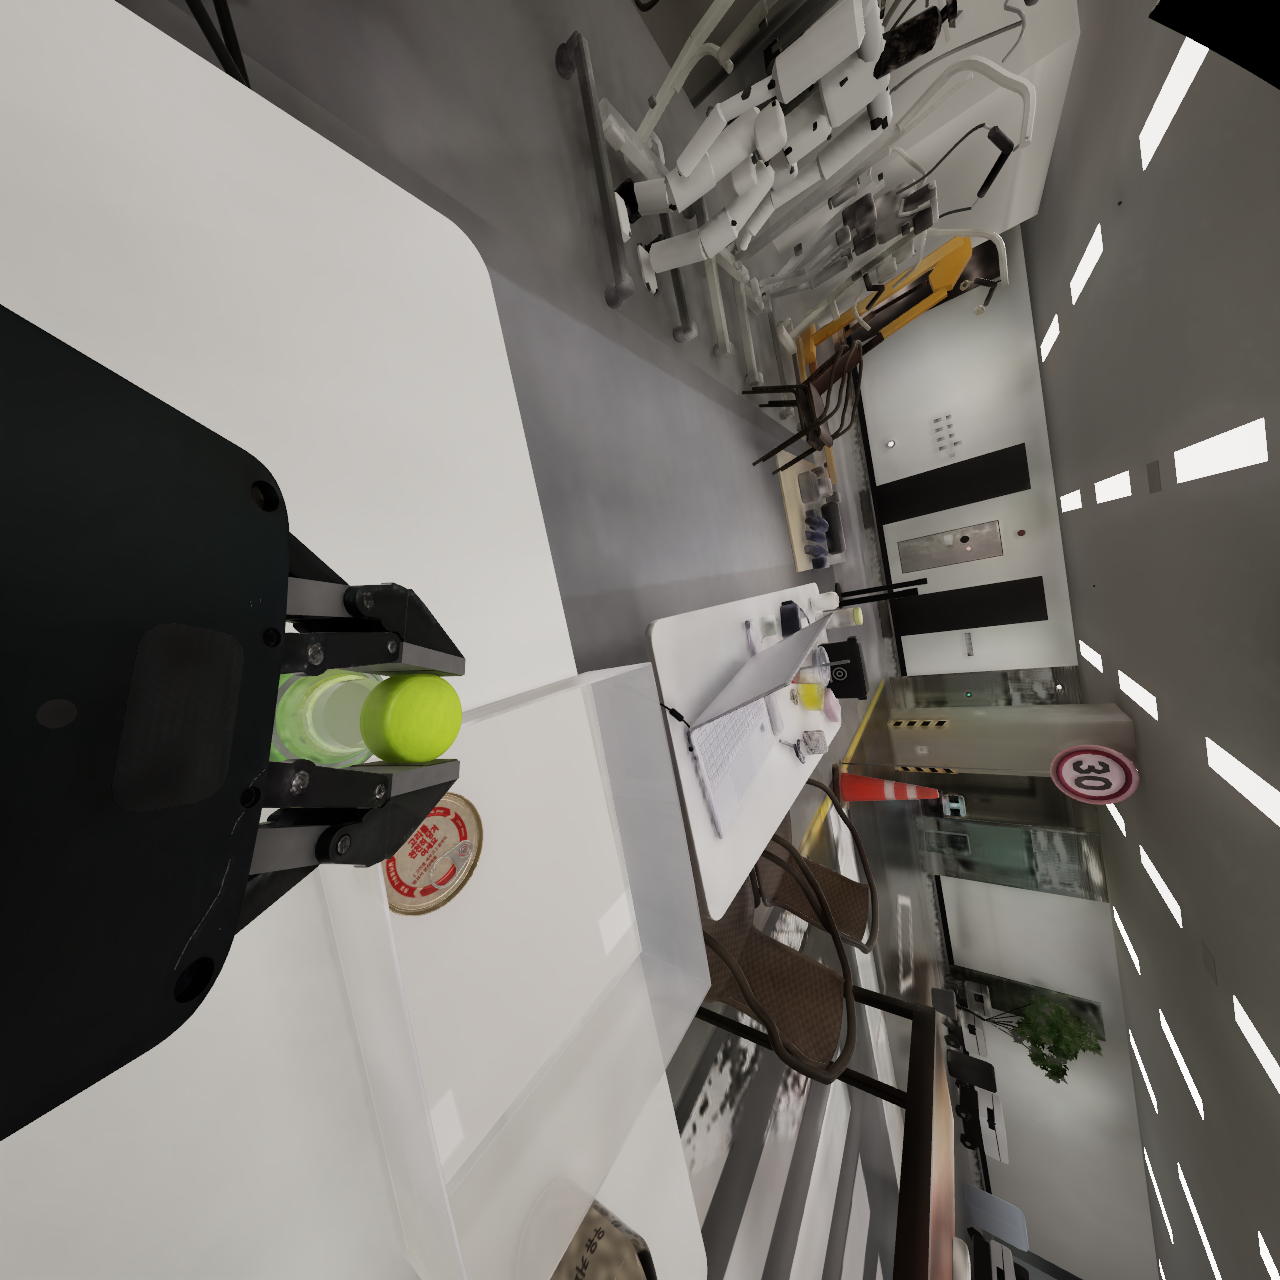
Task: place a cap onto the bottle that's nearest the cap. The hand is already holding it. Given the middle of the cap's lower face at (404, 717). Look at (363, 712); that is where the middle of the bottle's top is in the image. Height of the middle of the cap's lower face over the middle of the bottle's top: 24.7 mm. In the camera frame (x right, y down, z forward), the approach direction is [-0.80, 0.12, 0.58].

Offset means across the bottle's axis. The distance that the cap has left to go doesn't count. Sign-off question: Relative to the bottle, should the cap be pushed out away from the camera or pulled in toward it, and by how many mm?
In toward the camera, 3.1 mm

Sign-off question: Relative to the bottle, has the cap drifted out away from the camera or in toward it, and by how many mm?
Out away from the camera, 3.1 mm
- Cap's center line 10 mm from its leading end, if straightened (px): (419, 717)

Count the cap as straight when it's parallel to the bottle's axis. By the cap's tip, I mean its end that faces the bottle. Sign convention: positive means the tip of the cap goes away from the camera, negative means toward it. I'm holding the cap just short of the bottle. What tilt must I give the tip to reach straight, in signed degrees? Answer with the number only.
9

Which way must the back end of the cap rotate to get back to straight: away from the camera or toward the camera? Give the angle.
Toward the camera, 9°
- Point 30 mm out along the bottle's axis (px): (402, 710)
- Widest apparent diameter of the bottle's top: 78 px
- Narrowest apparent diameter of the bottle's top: 68 px
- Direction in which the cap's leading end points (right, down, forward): [-0.89, 0.09, 0.45]
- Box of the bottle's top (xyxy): [323, 678, 399, 748]
